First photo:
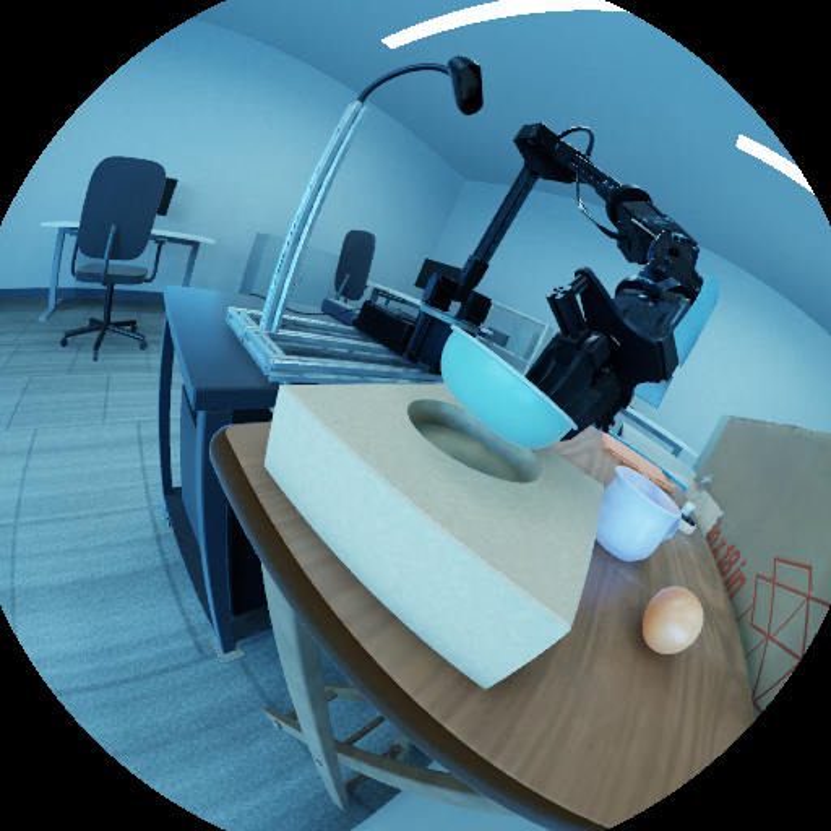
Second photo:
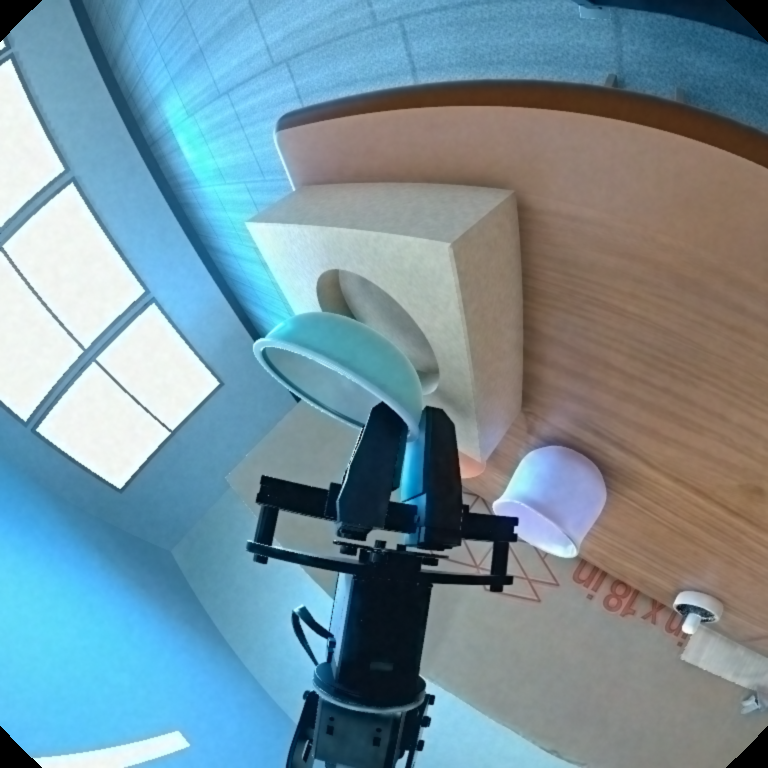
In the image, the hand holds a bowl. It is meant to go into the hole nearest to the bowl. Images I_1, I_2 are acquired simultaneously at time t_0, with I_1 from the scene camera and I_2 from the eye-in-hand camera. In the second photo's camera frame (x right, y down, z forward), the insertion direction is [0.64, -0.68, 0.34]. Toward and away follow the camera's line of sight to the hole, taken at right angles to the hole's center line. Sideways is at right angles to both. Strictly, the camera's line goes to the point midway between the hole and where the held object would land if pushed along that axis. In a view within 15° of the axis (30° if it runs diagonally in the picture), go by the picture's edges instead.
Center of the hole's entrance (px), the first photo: (477,435)
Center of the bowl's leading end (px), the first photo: (483,416)
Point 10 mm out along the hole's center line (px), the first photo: (487,416)
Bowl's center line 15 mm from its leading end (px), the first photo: (503,390)
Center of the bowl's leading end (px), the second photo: (361,347)
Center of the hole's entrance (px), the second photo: (373,336)
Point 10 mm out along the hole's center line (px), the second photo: (357,352)
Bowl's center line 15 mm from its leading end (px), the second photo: (343,378)
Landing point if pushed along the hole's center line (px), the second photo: (375,334)
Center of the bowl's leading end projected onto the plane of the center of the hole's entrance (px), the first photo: (474,432)
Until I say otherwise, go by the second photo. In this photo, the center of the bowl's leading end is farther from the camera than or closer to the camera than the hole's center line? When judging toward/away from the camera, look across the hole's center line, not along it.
Closer
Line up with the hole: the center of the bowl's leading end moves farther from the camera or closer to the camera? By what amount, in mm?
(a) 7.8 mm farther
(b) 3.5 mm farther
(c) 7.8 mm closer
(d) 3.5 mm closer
b
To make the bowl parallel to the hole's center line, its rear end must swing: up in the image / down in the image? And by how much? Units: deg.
14.6 deg up
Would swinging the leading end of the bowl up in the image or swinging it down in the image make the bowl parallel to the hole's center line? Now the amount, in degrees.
14.6 deg down
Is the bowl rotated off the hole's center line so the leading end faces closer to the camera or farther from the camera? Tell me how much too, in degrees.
1.5 deg farther
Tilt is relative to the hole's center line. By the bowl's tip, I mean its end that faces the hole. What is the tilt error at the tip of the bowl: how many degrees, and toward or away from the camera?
1.5° away from the camera
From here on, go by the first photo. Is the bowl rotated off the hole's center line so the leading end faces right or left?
Left
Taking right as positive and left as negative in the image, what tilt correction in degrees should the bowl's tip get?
12.5°
